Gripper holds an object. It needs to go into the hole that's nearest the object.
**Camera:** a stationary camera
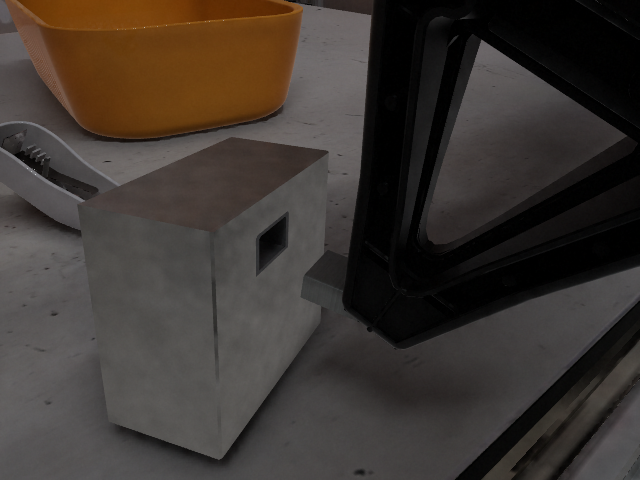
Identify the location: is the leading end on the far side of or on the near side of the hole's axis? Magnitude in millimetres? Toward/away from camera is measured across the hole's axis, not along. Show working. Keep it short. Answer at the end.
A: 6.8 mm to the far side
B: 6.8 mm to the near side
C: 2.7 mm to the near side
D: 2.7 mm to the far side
Leading end at (314, 272), hole at (273, 242)
Gap along the axis ≈ 14.4 mm
Pushed straight in, it lands at (257, 259)
Its miss has a component of 11.3 px to the near side
Scale that way ≈ 1.65 px/mm
Offset = 11.3 / 1.65 = 6.8 mm
So: B

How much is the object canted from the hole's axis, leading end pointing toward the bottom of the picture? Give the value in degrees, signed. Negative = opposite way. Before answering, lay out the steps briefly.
Leading end at (314, 272)
10 mm back along its center line: (354, 288)
If it were straight, that would be at (356, 281)
The difference has a component of 7.5 px toward the bottom of the picture
At about 4.54 px/mm, that's 7.5 / 4.54 = 1.7 mm
Its tail end leans asin(1.7 / 10) = 10° that way, so its leading end points toward the top of the picture
So: -10

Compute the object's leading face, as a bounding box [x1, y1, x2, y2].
[300, 248, 328, 297]

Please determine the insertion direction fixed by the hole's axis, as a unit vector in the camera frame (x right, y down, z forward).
[-0.93, -0.18, 0.31]

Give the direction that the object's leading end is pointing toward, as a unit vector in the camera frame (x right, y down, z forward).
[-0.89, -0.34, 0.30]
